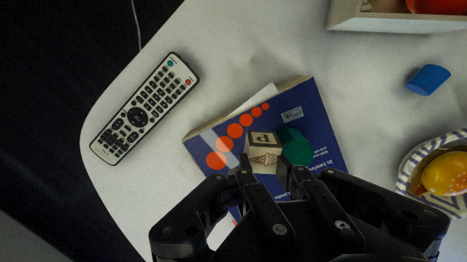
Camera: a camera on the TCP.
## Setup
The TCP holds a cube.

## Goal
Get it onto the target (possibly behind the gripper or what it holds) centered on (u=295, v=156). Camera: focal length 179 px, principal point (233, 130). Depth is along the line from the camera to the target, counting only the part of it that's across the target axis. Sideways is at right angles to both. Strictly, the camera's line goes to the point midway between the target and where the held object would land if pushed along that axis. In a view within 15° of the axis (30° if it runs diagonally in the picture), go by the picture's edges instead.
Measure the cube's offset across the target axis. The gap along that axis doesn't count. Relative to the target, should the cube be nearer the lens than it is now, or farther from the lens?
Farther
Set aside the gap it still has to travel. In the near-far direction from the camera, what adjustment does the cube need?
Move it farther from the camera.
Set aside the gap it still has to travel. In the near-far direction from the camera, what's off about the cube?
It's too near the camera.
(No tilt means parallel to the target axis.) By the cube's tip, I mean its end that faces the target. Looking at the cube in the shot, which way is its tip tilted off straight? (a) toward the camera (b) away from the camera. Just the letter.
a
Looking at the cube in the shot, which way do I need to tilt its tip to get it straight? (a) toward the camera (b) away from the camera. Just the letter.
b
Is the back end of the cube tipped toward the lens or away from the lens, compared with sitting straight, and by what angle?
Away from the lens, 8°
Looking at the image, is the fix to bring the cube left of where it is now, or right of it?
The fix is to bring it right.
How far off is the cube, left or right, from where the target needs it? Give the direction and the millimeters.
30.6 mm left
